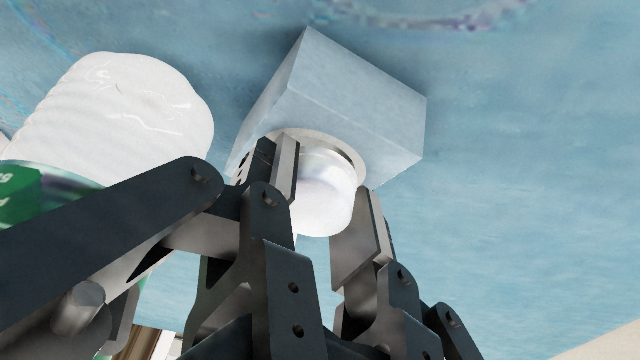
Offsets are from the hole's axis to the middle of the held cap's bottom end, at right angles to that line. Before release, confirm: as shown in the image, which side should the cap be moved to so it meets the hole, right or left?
Left

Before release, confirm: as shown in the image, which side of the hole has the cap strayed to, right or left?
Right

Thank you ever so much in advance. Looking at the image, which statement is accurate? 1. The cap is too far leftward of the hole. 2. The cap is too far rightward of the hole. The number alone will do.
2

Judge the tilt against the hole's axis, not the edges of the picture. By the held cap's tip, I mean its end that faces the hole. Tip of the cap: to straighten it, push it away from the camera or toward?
Toward

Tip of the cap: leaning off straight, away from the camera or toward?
Away

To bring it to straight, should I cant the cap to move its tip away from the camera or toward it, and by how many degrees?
Tip toward the camera, 11.4°

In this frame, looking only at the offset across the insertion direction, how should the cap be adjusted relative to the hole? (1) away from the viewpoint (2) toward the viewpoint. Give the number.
1
